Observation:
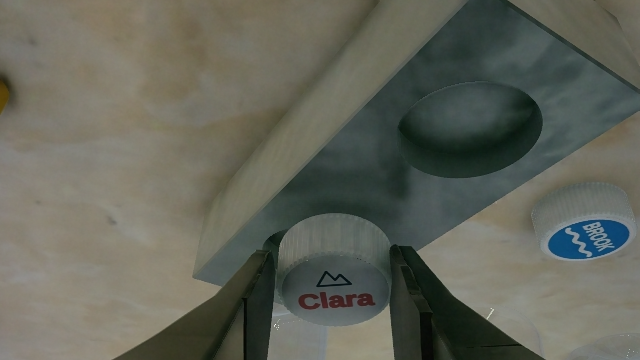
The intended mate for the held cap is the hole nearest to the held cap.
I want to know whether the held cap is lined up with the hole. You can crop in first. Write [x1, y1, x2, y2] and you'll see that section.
[200, 70, 490, 360]
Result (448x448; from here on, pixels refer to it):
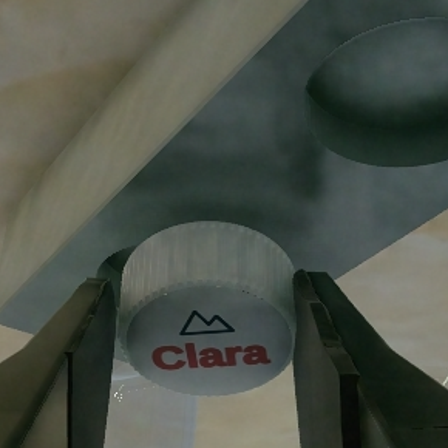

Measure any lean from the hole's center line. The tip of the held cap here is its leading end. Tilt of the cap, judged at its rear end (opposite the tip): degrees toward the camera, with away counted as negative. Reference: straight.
13.8°

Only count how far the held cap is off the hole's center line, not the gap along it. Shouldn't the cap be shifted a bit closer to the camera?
No

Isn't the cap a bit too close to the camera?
Yes

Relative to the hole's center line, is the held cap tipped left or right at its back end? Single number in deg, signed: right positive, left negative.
0.7

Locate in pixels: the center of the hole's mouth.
(176, 285)

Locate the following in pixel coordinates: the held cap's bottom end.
(208, 285)

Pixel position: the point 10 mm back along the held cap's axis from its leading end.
(208, 329)

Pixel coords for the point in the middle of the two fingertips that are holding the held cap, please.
(209, 259)

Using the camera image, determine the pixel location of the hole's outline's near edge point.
(176, 241)

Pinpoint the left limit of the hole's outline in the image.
(95, 281)

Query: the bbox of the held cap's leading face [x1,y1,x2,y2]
[122, 221, 295, 342]

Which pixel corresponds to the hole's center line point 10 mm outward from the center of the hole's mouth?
(173, 331)

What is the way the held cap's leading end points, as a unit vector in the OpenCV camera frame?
[0.02, -0.62, 0.78]

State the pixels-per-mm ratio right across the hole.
5.2

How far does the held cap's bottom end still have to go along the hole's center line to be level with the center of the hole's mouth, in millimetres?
7.5 mm

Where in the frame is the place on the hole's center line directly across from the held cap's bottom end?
(174, 319)
